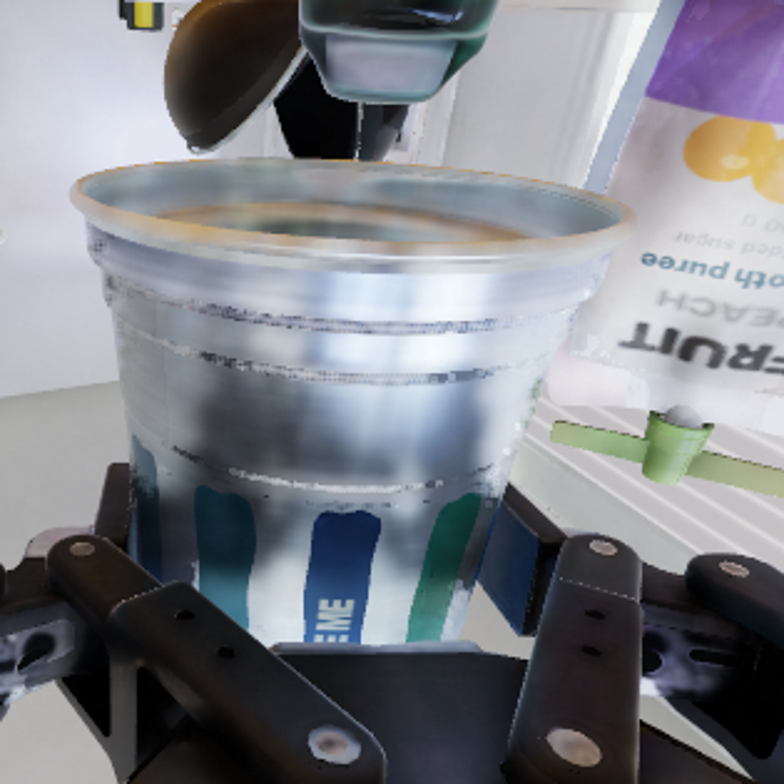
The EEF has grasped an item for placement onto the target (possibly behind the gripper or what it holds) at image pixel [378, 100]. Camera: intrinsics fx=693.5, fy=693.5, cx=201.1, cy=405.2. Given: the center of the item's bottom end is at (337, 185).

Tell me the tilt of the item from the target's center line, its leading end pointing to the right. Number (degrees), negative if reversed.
-1
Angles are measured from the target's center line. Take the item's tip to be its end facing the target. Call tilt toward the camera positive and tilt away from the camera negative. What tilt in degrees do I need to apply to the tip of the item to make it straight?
+3°
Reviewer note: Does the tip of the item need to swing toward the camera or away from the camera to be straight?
The tip needs to swing 3° toward the camera.
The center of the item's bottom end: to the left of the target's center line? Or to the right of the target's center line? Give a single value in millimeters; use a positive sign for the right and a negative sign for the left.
-5
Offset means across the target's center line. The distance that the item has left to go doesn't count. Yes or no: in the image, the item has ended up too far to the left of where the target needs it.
Yes
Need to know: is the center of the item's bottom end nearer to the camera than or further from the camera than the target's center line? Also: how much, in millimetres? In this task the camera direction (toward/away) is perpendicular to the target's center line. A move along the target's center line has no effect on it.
Hard to tell from this view: somewhere between 1 mm nearer and 18 mm further. A closer look or another angle would help.
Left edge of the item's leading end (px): (86, 171)
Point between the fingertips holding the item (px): (291, 485)
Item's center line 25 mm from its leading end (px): (323, 317)
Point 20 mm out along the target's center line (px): (360, 220)
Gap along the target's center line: 15 mm
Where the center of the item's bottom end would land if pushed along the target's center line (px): (348, 98)
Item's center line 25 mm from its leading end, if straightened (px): (321, 314)
